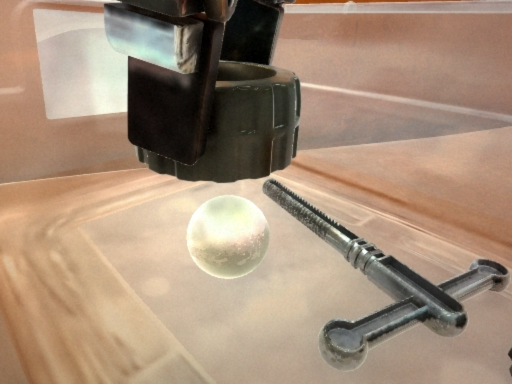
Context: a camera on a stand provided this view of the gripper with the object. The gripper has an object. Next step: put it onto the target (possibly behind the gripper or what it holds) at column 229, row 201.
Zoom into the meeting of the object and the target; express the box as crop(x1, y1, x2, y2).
crop(130, 40, 380, 290)
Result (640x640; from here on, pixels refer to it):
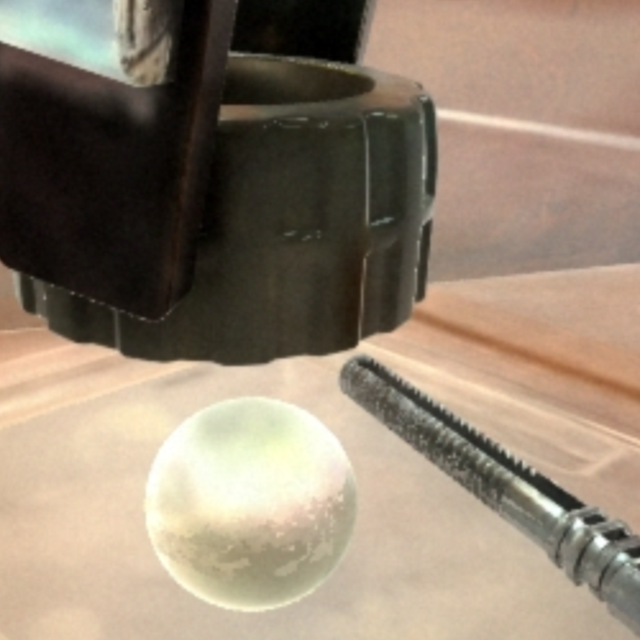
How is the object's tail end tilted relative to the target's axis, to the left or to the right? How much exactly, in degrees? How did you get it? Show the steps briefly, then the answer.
Bottom at [225, 280]
20 mm back along its center line: [224, 147]
If it were straight, that would be at [227, 147]
The difference has a component of 2.5 px to the left
At about 7.12 px/mm, that's 2.5 / 7.12 = 0.4 mm
Its tail end leans asin(0.4 / 20) = 1° that way, so its bottom points to the right
Final answer: 1° left
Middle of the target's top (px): [255, 413]
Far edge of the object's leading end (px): [229, 220]
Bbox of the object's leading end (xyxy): [17, 220, 425, 371]
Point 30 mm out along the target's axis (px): [260, 238]
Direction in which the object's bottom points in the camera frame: [-0.04, 0.88, 0.47]
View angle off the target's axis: 60°
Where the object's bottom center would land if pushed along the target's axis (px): [224, 410]
